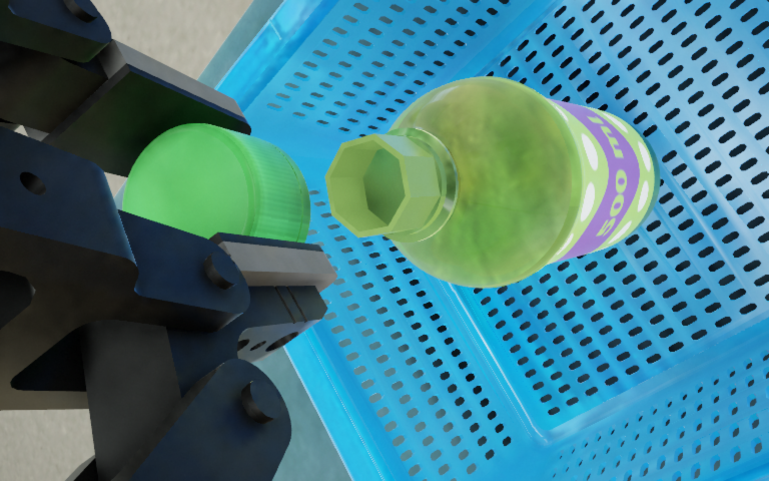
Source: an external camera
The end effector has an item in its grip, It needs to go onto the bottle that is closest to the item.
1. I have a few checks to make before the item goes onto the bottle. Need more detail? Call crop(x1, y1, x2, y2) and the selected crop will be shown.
crop(70, 51, 500, 481)
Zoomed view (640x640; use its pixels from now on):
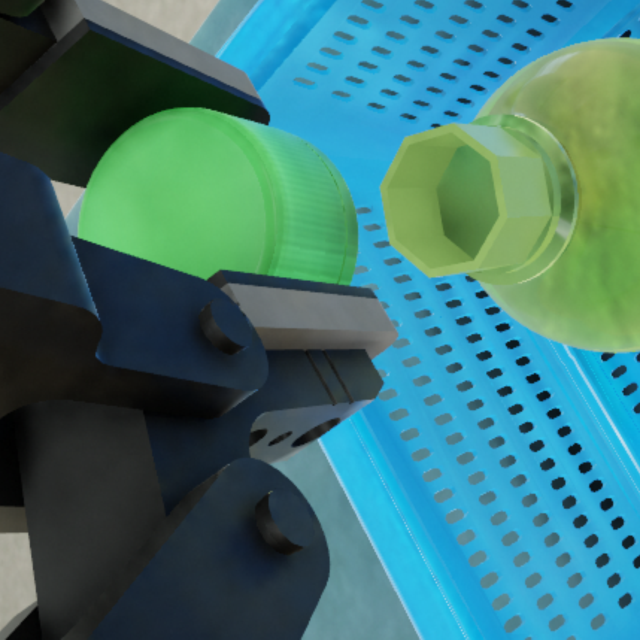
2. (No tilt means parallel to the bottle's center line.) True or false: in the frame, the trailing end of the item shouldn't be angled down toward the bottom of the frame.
False
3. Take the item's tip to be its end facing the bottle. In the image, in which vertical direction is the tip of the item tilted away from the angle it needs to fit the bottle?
Down
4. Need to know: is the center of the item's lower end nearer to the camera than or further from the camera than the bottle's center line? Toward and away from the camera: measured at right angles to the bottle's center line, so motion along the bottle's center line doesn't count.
Further
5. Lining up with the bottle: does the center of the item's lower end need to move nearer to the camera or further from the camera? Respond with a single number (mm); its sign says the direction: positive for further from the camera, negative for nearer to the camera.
-5.5
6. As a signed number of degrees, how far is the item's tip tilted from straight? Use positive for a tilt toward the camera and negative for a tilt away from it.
-13°
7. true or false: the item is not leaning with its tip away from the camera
false
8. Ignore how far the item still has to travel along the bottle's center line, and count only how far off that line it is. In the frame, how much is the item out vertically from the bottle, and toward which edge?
4.8 mm, toward the bottom edge
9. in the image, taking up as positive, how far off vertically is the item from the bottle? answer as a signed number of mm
-4.8 mm
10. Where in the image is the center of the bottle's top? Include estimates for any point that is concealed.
(440, 201)
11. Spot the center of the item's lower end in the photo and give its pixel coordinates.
(257, 243)
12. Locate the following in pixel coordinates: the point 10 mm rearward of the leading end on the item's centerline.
(213, 235)
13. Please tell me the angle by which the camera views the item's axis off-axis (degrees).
33 degrees
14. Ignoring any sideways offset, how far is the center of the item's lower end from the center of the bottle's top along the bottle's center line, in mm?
35.7 mm
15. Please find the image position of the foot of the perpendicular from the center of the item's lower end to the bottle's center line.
(285, 205)
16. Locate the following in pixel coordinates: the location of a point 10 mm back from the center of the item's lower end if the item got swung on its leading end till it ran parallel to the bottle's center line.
(200, 247)
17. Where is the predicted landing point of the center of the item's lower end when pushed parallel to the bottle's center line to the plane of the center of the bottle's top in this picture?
(414, 232)
